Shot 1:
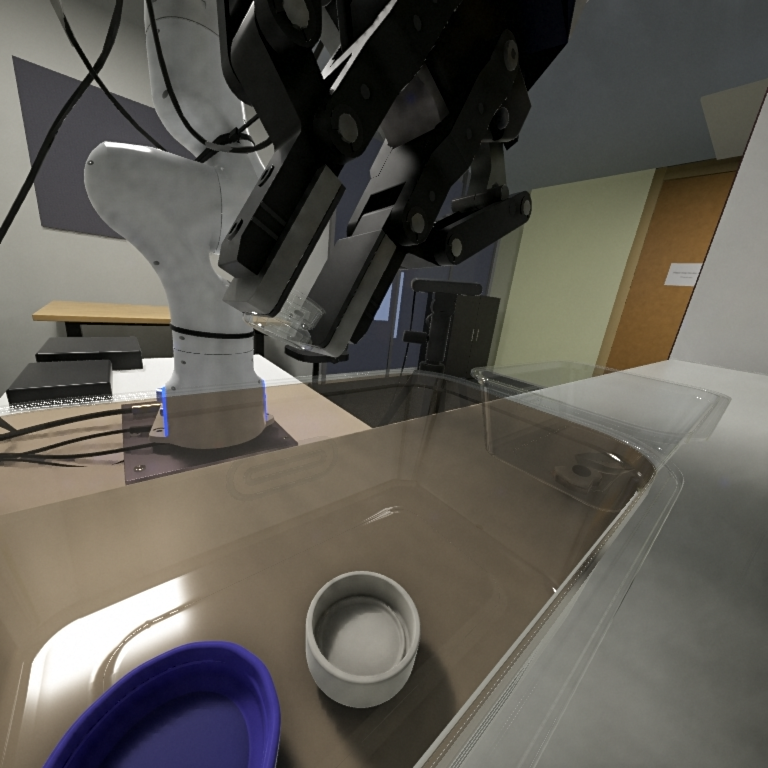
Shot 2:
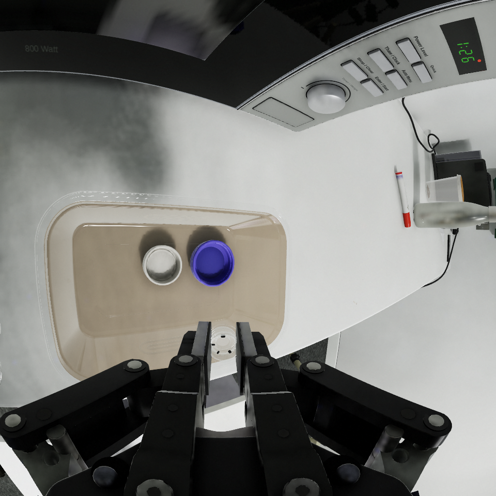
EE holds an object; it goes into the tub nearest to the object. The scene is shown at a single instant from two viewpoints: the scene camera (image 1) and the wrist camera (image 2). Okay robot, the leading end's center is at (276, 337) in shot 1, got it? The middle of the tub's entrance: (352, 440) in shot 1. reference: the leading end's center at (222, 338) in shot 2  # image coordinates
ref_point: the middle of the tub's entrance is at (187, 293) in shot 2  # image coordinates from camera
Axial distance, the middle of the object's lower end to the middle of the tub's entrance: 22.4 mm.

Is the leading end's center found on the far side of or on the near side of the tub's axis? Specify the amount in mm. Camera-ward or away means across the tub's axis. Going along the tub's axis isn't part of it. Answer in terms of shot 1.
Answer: 15 mm to the far side

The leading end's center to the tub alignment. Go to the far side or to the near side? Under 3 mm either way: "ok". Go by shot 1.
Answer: near side

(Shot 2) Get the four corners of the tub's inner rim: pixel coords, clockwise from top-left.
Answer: (45, 200), (288, 214), (283, 342), (66, 388)

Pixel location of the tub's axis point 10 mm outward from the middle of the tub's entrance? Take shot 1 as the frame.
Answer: (355, 403)

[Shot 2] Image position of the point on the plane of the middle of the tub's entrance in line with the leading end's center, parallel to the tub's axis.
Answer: (205, 326)

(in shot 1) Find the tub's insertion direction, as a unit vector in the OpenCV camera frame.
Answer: [-0.11, 0.96, 0.28]

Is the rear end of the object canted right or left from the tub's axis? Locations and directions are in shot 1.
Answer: right

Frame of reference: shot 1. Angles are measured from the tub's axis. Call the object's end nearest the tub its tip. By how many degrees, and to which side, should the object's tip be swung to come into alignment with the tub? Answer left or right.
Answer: 22 degrees, right

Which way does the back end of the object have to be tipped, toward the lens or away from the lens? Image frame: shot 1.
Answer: Toward the lens

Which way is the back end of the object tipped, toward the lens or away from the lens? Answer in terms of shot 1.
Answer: Away from the lens

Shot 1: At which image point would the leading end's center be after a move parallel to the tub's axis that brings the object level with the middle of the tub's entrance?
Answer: (275, 415)

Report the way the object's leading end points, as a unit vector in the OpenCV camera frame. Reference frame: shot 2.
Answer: [-0.16, -0.09, 0.98]

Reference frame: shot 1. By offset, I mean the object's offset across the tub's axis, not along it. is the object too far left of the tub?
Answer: yes

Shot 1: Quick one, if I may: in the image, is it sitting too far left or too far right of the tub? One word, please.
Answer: left

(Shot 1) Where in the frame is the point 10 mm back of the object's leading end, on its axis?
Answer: (292, 304)

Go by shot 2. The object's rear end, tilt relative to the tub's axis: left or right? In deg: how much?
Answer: 26 degrees left

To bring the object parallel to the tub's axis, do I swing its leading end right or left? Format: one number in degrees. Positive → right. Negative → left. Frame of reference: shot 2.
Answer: -26
